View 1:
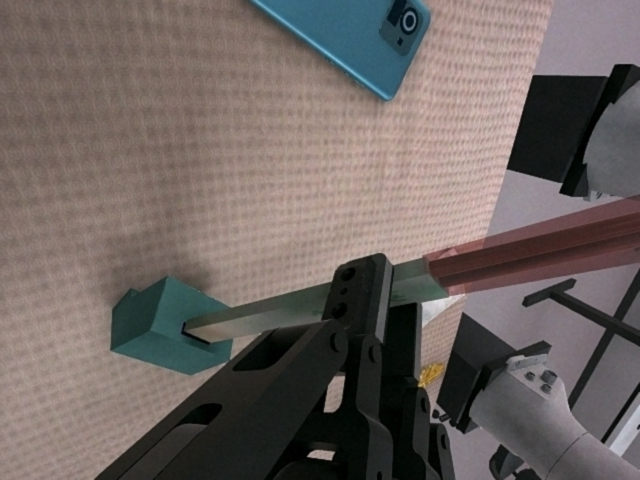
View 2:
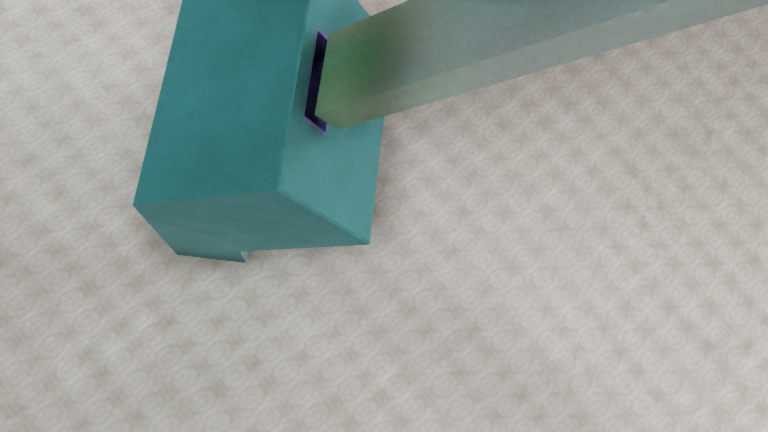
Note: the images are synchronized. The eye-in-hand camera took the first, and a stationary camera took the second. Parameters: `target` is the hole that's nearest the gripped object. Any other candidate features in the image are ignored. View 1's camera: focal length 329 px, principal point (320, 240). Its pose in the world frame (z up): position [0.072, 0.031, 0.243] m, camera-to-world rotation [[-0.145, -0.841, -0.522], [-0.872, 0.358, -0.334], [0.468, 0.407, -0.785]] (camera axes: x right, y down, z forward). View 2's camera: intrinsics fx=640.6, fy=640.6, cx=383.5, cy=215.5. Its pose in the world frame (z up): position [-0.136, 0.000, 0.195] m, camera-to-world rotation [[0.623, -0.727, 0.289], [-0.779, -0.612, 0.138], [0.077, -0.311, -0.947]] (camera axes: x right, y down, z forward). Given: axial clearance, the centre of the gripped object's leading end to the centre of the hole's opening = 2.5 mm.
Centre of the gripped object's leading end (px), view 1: (199, 331)
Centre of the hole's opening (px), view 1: (196, 333)
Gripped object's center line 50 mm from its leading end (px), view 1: (252, 319)
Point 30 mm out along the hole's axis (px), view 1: (228, 319)
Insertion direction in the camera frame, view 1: [-0.80, 0.41, 0.43]
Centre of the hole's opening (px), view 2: (321, 81)
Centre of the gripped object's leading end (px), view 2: (332, 81)
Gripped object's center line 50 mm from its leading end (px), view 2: (531, 10)
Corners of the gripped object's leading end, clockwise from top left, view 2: (327, 33), (349, 50), (338, 129), (314, 114)
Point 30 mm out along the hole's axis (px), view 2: (440, 57)
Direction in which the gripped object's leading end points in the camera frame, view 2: [-0.78, 0.13, 0.61]
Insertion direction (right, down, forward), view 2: [-0.88, 0.07, 0.48]
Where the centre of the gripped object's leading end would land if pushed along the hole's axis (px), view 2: (323, 83)
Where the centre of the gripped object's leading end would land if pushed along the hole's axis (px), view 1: (197, 332)
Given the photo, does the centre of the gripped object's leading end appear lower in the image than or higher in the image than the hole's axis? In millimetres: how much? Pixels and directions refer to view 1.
Higher, 1 mm
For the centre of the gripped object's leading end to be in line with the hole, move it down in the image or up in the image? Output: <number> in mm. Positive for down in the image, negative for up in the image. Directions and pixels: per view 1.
+1
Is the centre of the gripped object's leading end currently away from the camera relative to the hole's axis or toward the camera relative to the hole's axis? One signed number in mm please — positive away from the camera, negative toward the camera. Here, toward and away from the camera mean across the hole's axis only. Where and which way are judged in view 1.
+1
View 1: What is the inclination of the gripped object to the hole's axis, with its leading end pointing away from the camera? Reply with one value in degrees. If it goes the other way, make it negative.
+6.9
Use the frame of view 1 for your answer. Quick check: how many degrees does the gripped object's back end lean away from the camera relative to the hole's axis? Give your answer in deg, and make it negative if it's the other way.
-6.9
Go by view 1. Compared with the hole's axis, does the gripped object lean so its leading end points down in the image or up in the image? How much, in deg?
Up, 7.2°
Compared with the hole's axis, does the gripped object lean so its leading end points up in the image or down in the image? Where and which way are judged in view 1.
Up
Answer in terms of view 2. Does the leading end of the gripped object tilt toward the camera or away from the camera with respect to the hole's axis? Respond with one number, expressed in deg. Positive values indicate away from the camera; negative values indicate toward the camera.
+7.8
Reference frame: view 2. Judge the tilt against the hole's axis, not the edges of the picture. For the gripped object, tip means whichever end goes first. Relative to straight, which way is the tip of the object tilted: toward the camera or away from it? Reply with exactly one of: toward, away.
away
